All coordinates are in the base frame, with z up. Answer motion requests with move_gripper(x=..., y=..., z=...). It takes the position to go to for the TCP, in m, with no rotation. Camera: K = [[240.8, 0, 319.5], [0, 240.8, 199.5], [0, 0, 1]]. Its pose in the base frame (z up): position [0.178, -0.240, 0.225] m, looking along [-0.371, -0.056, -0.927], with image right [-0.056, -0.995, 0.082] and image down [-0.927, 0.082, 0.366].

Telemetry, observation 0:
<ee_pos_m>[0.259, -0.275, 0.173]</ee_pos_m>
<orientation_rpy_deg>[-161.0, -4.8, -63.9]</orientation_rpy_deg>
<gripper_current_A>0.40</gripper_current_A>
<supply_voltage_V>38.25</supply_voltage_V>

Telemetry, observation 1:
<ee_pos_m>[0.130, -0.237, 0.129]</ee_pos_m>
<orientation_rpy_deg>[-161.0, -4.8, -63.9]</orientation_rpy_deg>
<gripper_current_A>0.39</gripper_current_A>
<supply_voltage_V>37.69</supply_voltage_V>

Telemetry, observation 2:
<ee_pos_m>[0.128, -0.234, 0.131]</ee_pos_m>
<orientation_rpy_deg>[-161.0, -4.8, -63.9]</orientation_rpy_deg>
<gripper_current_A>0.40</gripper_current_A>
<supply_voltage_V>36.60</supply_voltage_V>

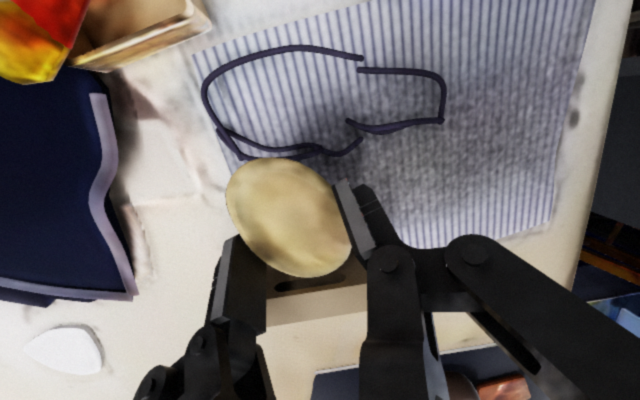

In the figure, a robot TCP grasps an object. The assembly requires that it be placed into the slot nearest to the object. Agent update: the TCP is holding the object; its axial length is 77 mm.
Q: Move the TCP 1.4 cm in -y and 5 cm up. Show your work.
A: Now at [0.128, -0.234, 0.131]
Move by [0.000, -0.014, 0.050]
x: 0.128 + 0.000 = 0.128
y: -0.234 - 0.014 = -0.248
z: 0.131 + 0.050 = 0.181
Final answer: move_gripper(x=0.128, y=-0.248, z=0.181)
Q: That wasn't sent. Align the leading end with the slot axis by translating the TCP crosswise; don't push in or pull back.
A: move_gripper(x=0.127, y=-0.224, z=0.135)
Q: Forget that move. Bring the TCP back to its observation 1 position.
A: move_gripper(x=0.130, y=-0.237, z=0.129)
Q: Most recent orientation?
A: [-161.0, -4.8, -63.9]
